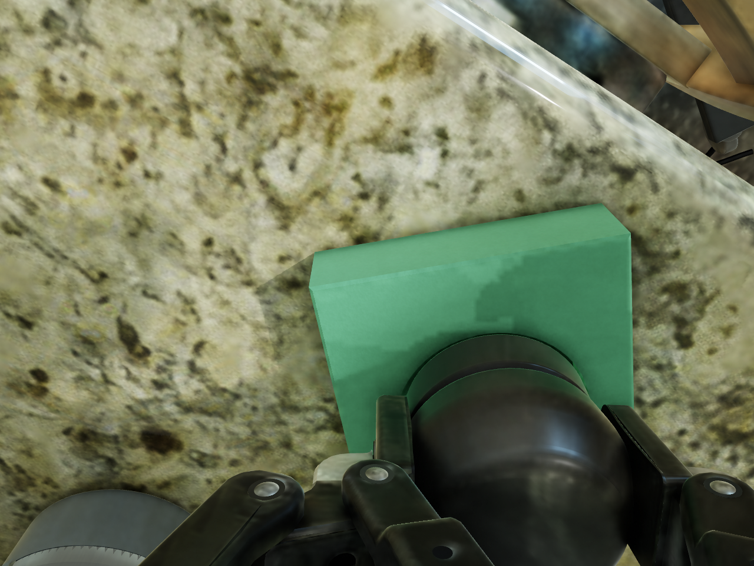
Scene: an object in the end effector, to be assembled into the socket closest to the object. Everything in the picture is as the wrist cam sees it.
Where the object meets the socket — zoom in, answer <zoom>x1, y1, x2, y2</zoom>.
<zoom>304, 116, 754, 566</zoom>
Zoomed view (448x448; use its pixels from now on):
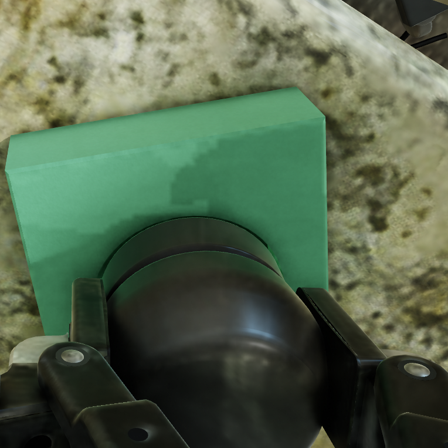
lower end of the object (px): (189, 295)
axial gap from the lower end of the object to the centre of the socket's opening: 9 mm
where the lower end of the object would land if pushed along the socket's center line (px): (183, 275)

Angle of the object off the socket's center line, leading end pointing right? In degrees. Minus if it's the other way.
2

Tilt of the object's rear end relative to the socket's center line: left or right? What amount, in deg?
left, 2 degrees

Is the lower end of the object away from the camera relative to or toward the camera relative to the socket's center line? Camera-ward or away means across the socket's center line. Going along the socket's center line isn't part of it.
toward

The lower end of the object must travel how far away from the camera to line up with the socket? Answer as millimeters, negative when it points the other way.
8
